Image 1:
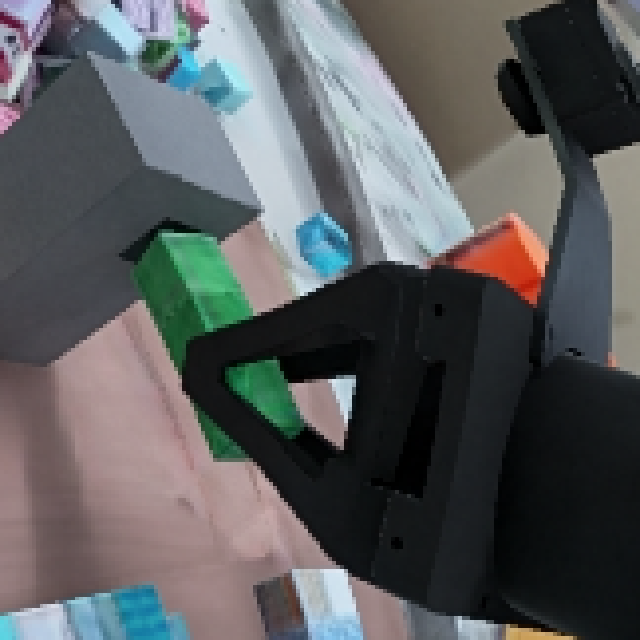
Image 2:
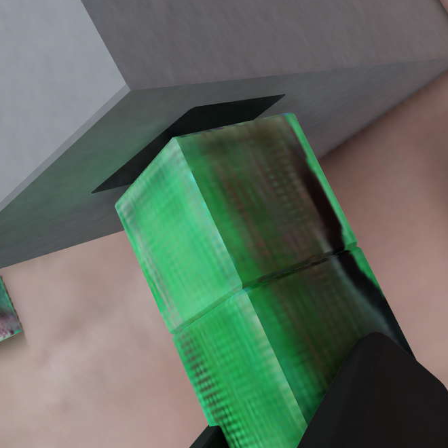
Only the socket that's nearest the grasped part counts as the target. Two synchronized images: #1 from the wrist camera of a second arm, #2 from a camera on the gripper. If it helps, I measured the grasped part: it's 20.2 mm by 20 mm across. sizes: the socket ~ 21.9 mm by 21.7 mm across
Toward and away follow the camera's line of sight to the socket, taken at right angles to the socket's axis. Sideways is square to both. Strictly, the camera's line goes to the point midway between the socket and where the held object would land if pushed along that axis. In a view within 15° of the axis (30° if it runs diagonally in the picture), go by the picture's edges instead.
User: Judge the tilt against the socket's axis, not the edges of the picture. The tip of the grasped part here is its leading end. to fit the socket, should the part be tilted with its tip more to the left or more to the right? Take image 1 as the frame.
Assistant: right
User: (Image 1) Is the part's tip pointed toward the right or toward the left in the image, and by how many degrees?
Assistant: Toward the left, 4°
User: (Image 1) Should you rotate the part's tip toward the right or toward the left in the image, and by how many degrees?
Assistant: Toward the right, 4°
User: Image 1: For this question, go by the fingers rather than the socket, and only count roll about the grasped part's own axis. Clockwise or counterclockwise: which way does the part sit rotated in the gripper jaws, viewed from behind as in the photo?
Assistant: Counterclockwise
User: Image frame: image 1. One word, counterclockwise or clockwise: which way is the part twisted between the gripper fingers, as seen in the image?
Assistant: counterclockwise
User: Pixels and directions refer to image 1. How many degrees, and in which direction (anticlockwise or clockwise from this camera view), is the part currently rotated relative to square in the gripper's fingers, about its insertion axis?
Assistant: 18°, anticlockwise
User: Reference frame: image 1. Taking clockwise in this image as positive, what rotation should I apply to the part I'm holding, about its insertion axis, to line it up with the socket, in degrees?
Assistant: +17°
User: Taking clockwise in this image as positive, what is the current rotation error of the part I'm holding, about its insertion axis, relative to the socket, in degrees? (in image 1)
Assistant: -17°
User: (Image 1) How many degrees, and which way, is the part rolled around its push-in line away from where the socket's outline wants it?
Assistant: 17° counterclockwise.
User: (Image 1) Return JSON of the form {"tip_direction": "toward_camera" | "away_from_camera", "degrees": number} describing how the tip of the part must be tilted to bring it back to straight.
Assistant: {"tip_direction": "toward_camera", "degrees": 4}
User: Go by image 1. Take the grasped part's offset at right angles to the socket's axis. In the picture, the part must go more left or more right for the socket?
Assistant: More left
